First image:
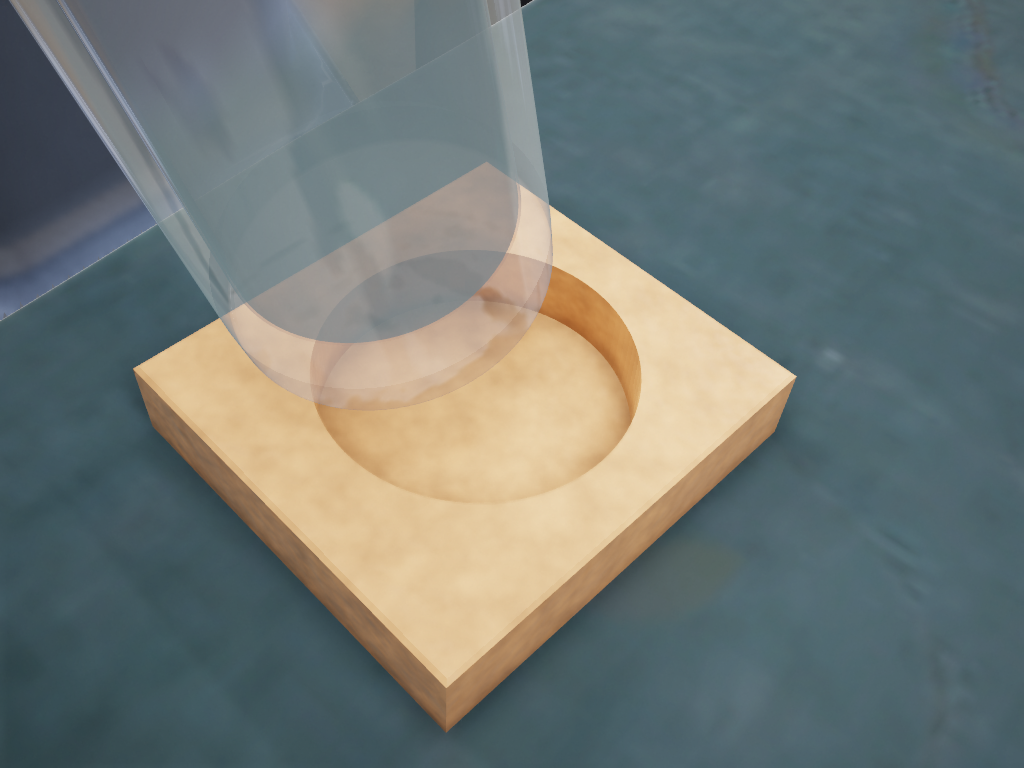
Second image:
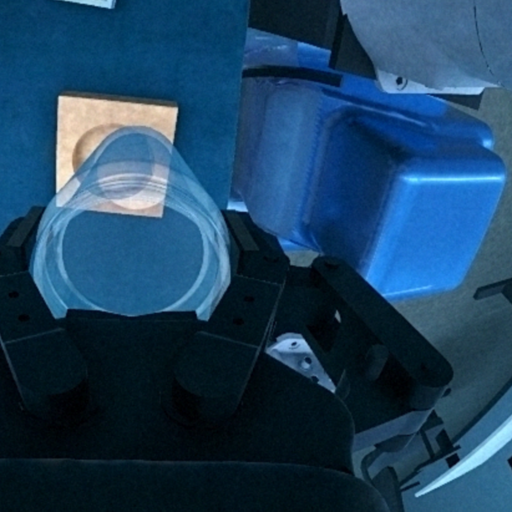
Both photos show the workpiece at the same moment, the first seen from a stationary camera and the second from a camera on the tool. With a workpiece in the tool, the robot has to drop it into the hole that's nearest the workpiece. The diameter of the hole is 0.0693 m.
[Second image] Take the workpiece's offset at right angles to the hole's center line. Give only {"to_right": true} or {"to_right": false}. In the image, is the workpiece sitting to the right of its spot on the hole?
{"to_right": true}
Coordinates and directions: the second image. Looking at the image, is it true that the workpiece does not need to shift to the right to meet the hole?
Yes
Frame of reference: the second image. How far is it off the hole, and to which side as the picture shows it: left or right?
19 mm to the right
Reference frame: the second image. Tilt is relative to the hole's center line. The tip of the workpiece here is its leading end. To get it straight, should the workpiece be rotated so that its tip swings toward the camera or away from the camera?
Toward the camera
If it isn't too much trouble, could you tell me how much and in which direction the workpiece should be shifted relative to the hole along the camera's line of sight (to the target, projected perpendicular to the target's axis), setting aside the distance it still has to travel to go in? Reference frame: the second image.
7 mm away from the camera
